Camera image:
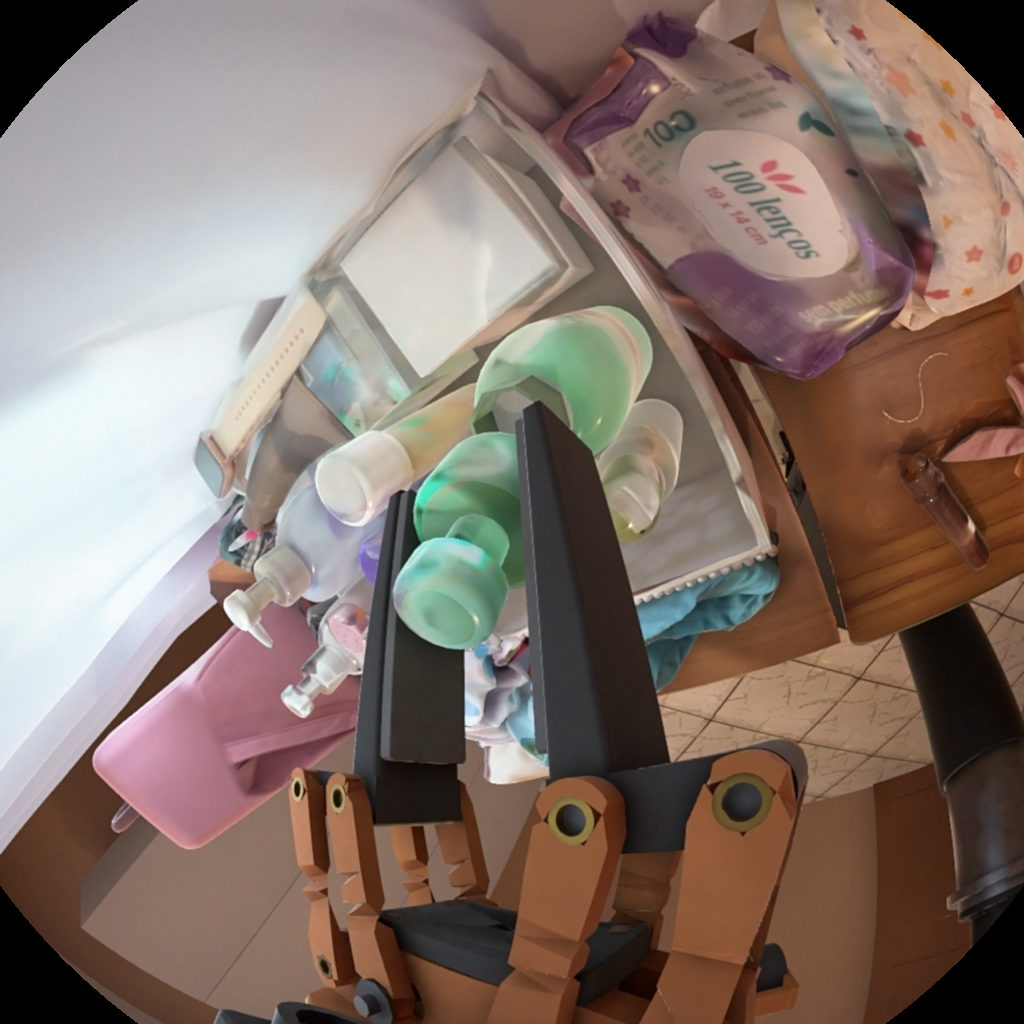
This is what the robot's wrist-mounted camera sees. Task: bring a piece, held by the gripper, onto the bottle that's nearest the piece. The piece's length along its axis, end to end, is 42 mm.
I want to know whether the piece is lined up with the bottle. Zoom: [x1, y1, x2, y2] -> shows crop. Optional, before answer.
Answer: [360, 340, 710, 690]
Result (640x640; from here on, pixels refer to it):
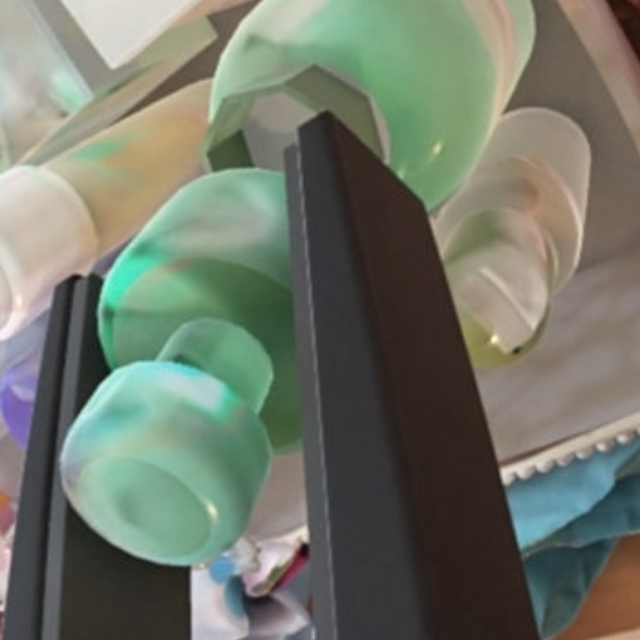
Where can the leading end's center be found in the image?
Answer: [263, 283]
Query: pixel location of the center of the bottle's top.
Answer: [277, 166]
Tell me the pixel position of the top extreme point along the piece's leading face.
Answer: [260, 167]
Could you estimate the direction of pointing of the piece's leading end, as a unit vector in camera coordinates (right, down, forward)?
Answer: [0.26, -0.54, 0.80]
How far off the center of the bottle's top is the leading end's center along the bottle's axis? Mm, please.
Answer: 25.0 mm
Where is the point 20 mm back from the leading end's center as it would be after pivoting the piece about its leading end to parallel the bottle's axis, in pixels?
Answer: [194, 361]
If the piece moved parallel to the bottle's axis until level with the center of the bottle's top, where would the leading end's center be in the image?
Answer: [324, 213]
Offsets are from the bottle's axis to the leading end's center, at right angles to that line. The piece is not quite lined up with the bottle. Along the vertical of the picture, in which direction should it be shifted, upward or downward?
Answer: Upward
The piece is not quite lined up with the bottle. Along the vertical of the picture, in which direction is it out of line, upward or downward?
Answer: Downward
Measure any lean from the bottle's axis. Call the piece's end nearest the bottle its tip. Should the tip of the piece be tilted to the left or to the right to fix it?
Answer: The tip should be tilted to the right.
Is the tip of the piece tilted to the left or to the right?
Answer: The tip is tilted to the left.
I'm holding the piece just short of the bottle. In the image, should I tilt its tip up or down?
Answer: Down
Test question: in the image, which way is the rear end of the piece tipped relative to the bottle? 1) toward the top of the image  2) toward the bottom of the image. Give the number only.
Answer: 2
